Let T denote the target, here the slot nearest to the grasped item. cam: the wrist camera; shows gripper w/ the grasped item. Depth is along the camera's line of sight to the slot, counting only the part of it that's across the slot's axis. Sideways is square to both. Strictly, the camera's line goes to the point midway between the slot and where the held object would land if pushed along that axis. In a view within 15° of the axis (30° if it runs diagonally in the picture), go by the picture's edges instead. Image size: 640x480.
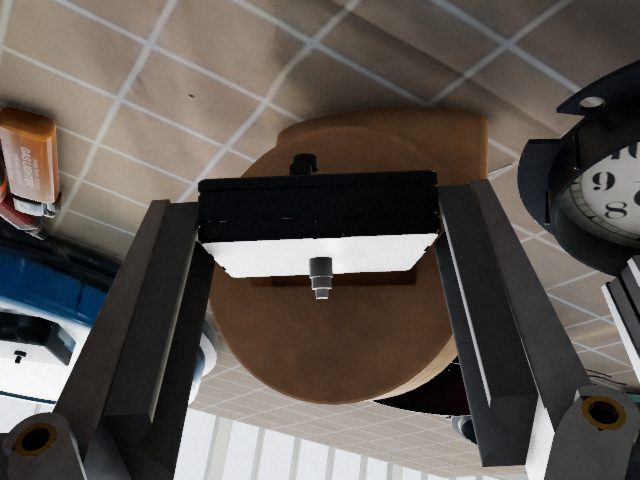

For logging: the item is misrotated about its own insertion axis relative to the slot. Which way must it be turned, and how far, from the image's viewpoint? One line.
clockwise 4 degrees

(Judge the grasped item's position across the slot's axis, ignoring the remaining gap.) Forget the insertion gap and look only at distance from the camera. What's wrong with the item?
Too close to the camera.

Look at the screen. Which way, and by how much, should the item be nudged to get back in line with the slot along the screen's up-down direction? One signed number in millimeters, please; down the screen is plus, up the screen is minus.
+1.2 mm

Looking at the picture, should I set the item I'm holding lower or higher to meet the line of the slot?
lower

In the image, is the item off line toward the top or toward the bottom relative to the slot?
Toward the top

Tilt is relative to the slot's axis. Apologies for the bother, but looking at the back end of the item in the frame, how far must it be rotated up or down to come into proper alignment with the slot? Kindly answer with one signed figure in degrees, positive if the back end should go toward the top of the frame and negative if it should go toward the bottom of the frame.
-9°

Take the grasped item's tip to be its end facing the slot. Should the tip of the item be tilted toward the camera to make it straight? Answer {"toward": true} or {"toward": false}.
{"toward": true}
